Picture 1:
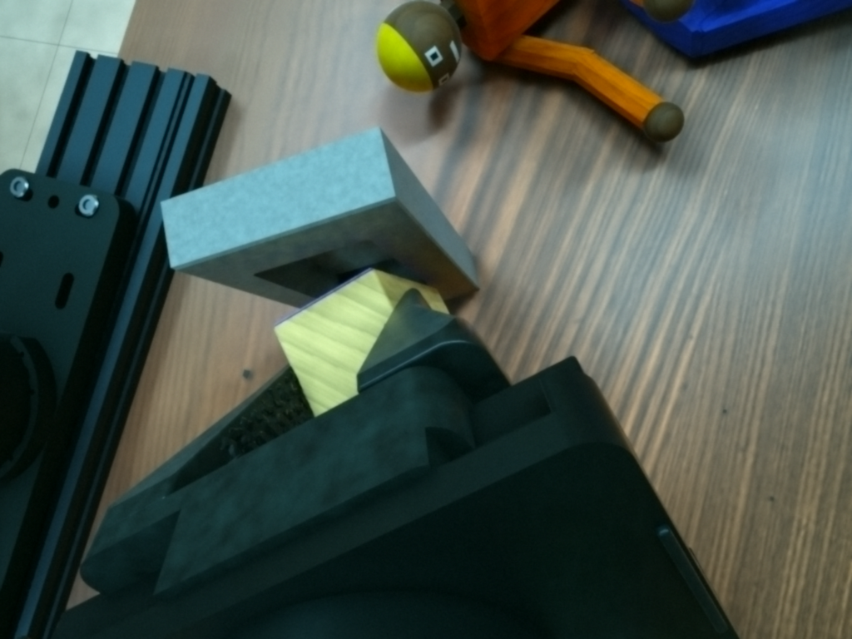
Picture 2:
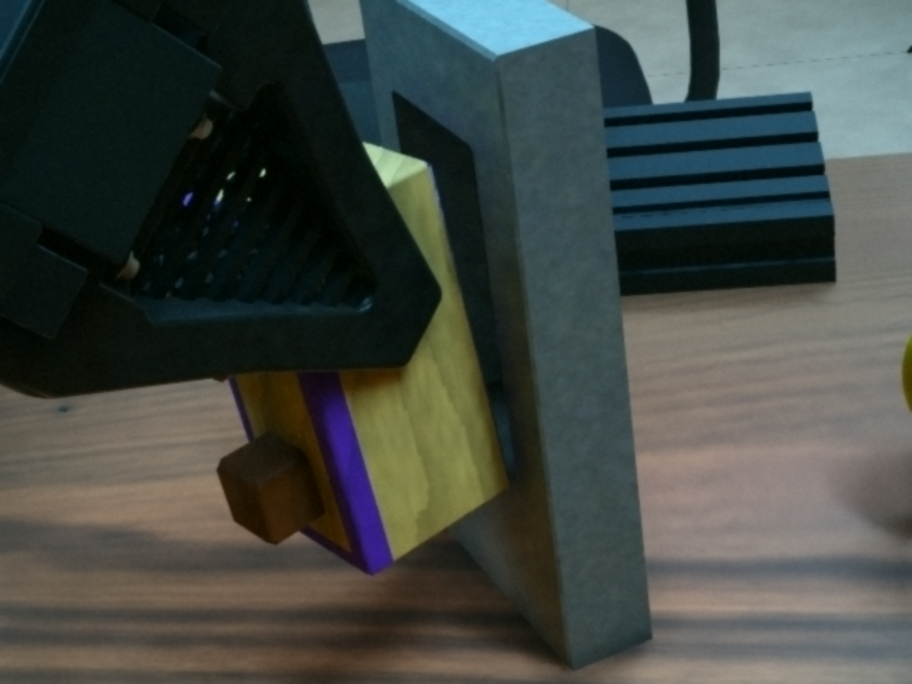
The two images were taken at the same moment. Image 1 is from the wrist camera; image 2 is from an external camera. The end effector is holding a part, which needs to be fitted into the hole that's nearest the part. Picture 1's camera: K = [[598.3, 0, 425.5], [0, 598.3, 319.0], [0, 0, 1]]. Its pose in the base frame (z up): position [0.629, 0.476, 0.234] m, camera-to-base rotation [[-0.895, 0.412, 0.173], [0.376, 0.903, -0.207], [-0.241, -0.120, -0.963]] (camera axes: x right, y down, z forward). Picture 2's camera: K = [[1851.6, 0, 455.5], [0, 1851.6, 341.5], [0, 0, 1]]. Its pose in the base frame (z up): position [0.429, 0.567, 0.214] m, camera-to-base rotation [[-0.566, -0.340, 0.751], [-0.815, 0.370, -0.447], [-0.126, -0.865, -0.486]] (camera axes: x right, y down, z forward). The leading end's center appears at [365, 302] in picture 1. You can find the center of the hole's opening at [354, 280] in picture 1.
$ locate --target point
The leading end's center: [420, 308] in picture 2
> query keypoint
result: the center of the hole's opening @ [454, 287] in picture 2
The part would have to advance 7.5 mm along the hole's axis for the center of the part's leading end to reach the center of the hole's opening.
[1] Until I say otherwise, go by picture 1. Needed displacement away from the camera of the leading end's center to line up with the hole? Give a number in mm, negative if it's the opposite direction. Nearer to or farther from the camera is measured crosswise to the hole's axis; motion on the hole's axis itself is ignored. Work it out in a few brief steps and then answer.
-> Picture 1: leading end at [365, 302], hole at [354, 280]
Picture 2: leading end at [420, 308], hole at [454, 287]
Let g be the gap along the axis, d the offset away from picture 1's camera, and s the offset to the right in picture 1
s ≈ 1.9 mm
In picture 1 it looks 7.2 mm out along the axis: 0.97 g + 0.26 d = 7.2
In picture 2 it looks 1.5 mm across the axis (down is positive): 0.68 d + 0.73 s = 1.5
Solving: g = 7.4 mm, d = 0.2 mm
So: -0.2
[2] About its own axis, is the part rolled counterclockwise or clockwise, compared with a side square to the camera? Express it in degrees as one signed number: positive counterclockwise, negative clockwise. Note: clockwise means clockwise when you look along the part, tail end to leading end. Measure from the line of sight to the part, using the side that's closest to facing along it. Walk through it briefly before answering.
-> Across its leading end, its midline runs from [323, 327] to [409, 277]
Square to the camera, that would run from [318, 325] to [412, 280]
So it's rolled about 17° counterclockwise
So: 17
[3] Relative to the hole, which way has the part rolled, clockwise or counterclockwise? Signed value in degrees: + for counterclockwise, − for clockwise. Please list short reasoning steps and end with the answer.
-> Across its leading end, its midline runs from [323, 327] to [409, 277]
Matched to the hole, that would run from [321, 327] to [410, 277]
So it's rolled about 3° counterclockwise
So: 3
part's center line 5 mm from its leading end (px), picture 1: [372, 317]
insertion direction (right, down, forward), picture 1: [-0.22, -0.96, 0.18]
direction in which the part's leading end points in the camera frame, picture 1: [-0.45, -0.88, 0.15]
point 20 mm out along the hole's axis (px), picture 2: [349, 322]
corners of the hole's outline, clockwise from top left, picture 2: [390, 87], [472, 146], [516, 484], [439, 405]
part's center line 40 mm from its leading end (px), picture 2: [229, 417]
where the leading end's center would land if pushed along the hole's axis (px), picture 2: [459, 295]
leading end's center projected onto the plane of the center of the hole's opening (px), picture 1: [360, 279]
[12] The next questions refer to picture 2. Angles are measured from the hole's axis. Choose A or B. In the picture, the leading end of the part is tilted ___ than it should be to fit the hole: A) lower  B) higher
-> B
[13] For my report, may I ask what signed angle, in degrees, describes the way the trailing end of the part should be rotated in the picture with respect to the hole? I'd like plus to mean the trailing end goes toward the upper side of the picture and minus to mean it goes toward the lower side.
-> +10°
